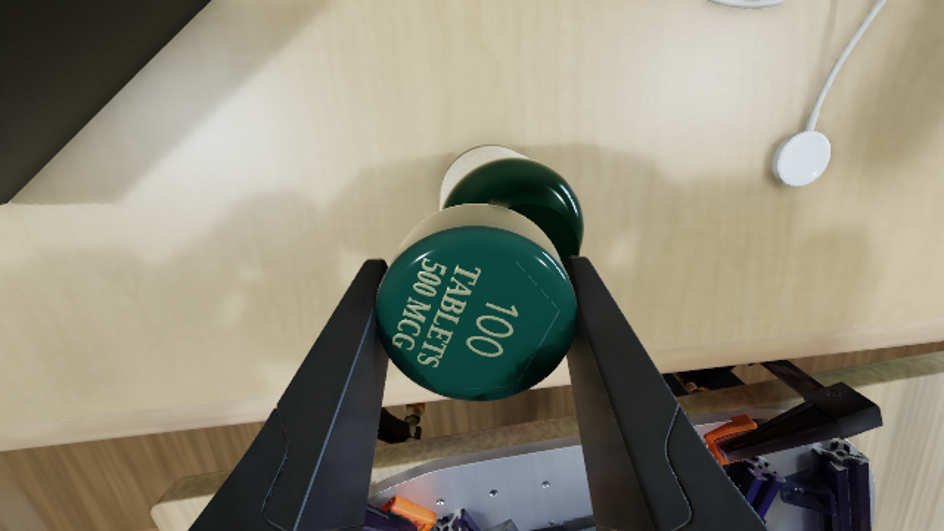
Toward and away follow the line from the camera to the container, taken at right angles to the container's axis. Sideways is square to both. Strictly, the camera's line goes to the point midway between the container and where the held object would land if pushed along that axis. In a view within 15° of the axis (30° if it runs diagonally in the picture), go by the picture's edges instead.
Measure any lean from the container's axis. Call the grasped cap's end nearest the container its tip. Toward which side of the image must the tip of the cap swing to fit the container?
Left
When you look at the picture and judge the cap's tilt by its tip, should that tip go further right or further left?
The tip should go further left.
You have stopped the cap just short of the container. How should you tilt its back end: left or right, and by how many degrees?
Right, 6.6°
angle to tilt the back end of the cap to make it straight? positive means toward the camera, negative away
+2.9°
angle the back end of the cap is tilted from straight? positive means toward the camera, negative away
-2.9°
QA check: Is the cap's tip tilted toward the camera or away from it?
The tip is tilted 2.9° toward the camera.
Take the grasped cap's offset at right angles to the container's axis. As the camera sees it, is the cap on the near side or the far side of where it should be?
the near side
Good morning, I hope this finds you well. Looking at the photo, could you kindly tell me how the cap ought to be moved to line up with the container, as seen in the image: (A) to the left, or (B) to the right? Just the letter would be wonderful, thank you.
B
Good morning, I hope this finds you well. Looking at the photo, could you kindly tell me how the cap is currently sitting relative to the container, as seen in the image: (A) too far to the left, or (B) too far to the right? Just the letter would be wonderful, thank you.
A
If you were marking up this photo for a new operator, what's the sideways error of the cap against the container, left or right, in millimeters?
Left, 14.3 mm
